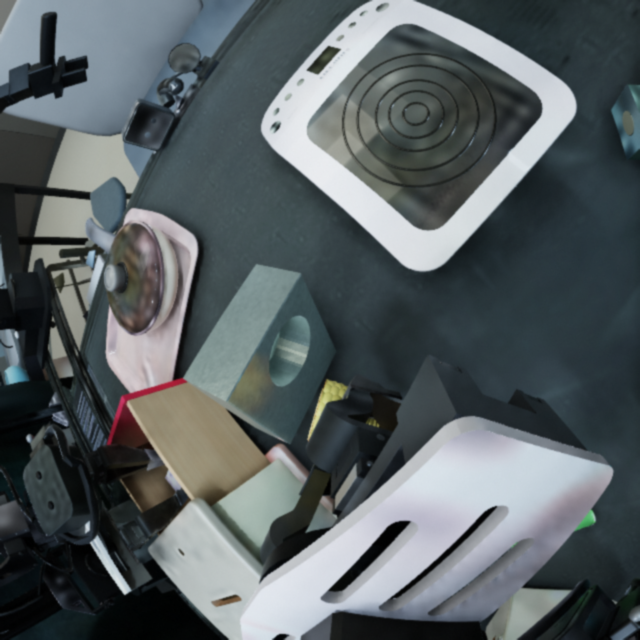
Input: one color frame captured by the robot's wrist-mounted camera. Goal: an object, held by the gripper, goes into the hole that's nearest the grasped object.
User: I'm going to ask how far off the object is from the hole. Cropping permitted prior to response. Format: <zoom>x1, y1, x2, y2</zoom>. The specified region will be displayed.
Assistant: <zoom>120, 270, 390, 540</zoom>
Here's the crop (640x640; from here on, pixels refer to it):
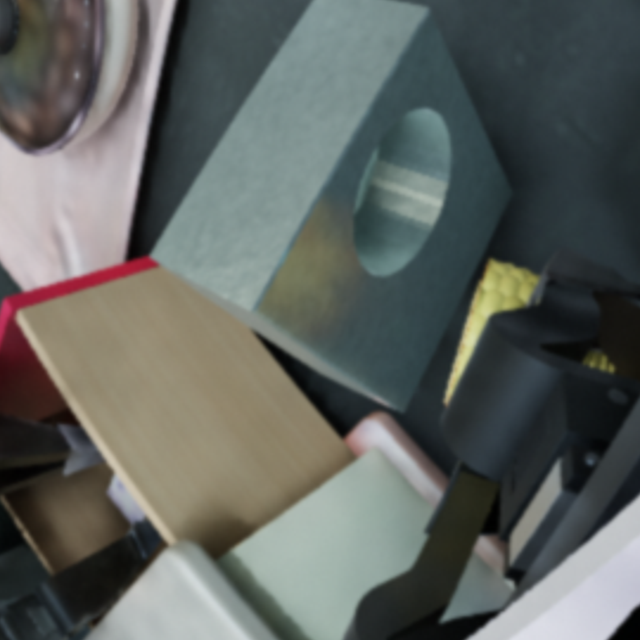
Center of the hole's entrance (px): [406, 193]
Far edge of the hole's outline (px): [440, 212]
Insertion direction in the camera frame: [-0.87, -0.24, 0.43]
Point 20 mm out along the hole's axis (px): [481, 219]
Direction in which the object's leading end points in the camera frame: [-0.96, -0.26, 0.08]
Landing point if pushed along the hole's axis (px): [365, 300]
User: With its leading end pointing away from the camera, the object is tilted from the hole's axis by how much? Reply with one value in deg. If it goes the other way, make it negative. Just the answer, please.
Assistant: -20
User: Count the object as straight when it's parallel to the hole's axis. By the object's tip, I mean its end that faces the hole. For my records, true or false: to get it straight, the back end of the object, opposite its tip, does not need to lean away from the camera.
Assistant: True
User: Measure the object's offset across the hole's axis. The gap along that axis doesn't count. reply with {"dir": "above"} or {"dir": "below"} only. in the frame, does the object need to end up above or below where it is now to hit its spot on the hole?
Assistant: {"dir": "above"}
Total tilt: 21°
